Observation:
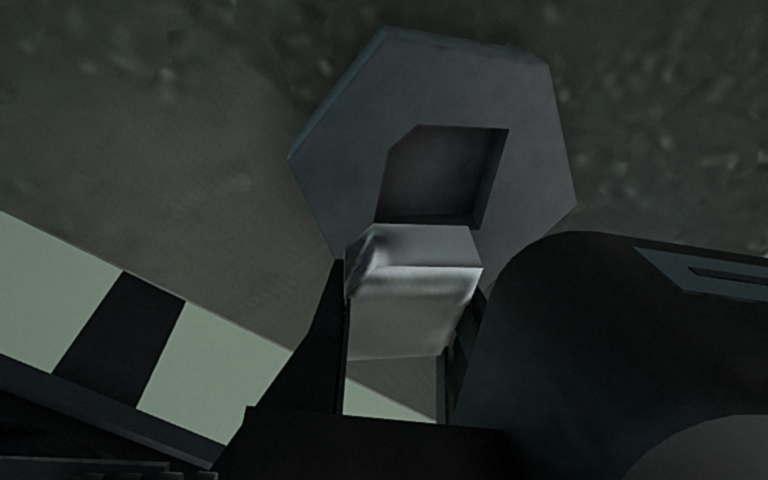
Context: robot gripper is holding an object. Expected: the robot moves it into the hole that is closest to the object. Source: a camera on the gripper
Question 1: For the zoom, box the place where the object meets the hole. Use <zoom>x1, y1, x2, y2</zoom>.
<zoom>170, 40, 580, 450</zoom>
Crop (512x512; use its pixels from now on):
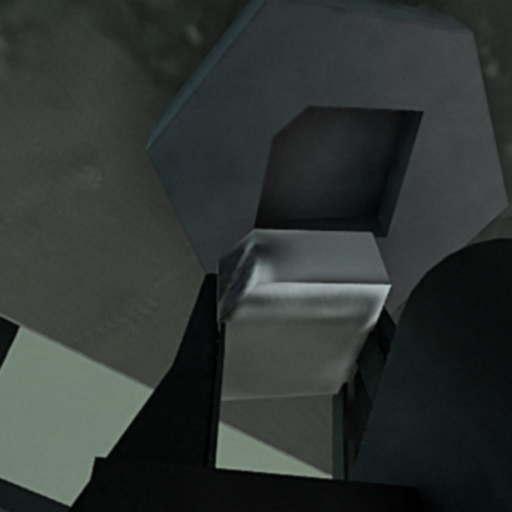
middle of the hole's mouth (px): [333, 180]
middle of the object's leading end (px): [282, 296]
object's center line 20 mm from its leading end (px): [289, 353]
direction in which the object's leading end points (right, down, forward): [-0.06, -0.53, 0.84]
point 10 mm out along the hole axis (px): [338, 196]
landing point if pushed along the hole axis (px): [275, 237]

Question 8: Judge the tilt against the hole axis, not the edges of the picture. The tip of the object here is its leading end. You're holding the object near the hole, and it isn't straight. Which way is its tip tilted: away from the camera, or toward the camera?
toward

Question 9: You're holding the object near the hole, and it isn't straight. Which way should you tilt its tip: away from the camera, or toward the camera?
away

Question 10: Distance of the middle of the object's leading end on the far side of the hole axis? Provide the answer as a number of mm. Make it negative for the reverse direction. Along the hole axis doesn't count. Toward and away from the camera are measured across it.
+13

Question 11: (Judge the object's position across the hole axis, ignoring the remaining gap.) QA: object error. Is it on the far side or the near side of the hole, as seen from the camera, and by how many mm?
Far side, 13 mm
